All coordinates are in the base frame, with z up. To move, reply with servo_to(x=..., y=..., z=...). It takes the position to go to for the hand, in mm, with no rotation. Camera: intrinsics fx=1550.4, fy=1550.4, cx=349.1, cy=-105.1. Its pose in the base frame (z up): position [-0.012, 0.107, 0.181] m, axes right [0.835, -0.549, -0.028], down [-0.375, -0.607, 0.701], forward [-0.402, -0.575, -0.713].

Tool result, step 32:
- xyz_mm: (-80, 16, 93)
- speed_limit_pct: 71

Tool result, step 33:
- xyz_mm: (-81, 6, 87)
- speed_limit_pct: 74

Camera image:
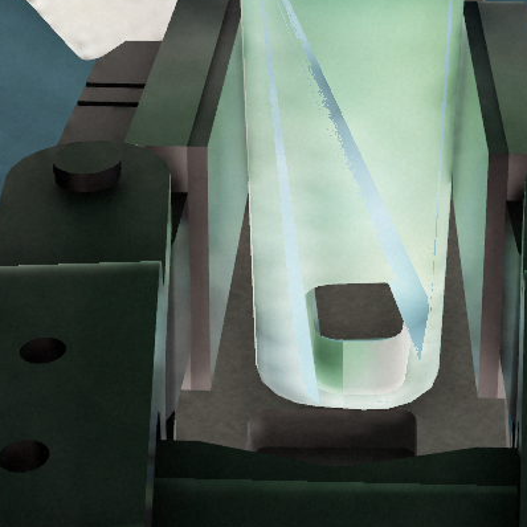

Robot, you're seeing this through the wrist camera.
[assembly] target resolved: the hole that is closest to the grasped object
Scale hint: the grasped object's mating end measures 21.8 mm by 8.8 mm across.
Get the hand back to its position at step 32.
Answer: servo_to(x=-80, y=16, z=93)

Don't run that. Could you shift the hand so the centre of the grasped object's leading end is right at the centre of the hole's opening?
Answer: servo_to(x=-94, y=-9, z=85)

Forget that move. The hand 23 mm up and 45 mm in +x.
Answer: servo_to(x=-36, y=6, z=110)
